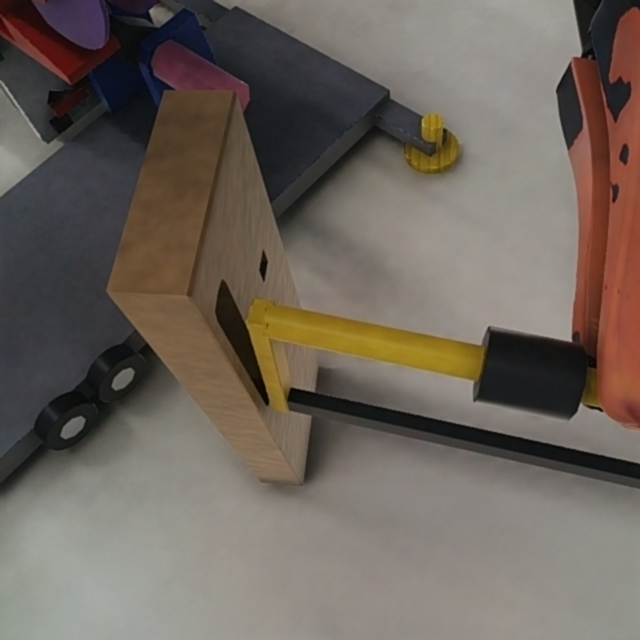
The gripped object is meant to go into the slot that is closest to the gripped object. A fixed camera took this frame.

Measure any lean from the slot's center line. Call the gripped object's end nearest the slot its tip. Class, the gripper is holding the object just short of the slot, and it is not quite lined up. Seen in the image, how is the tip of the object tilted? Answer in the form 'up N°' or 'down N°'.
up 8.2°
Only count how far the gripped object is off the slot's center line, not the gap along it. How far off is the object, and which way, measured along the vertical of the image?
2 mm toward the bottom
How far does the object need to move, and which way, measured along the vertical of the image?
2 mm toward the top
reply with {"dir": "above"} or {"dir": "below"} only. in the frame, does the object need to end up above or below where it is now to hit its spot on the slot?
{"dir": "above"}
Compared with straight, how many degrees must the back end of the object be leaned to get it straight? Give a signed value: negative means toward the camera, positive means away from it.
-1.8°
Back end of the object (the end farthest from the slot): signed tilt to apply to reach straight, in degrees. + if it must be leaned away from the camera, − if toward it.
-1.8°
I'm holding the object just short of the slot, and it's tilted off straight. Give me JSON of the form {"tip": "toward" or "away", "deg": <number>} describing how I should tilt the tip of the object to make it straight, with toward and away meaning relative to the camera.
{"tip": "away", "deg": 1.8}
